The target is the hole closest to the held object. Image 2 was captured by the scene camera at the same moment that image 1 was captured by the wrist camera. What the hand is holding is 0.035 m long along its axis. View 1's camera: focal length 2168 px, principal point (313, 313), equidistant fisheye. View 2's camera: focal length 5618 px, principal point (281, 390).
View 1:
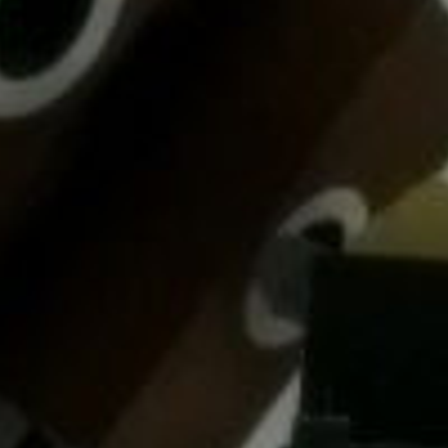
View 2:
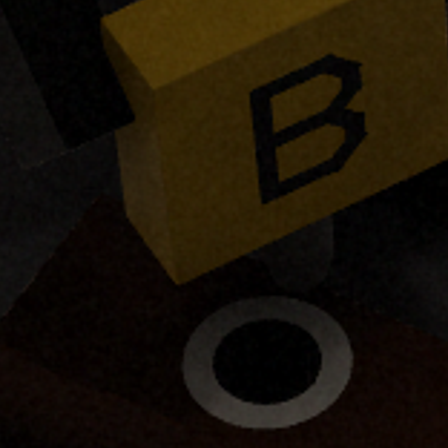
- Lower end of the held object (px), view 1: (272, 258)
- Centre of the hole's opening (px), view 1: (307, 268)
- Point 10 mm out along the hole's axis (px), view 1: (405, 332)
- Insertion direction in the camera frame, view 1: [-0.74, -0.49, 0.46]
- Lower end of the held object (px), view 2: (299, 273)
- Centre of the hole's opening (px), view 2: (266, 361)
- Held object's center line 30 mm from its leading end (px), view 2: (275, 29)
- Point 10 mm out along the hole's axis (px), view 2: (260, 284)
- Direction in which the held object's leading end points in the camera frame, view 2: [0.07, 0.62, 0.78]
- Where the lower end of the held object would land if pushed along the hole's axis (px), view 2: (300, 285)
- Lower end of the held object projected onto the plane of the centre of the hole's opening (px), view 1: (255, 247)
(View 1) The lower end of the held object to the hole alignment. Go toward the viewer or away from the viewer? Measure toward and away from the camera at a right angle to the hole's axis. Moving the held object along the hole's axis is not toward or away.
Away
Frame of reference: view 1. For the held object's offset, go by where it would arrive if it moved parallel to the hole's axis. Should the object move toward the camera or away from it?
away
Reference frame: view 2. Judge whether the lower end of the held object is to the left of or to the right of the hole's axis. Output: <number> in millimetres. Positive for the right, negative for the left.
3.3
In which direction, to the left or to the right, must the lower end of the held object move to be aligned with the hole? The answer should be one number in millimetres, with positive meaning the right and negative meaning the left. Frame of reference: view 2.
-3.3
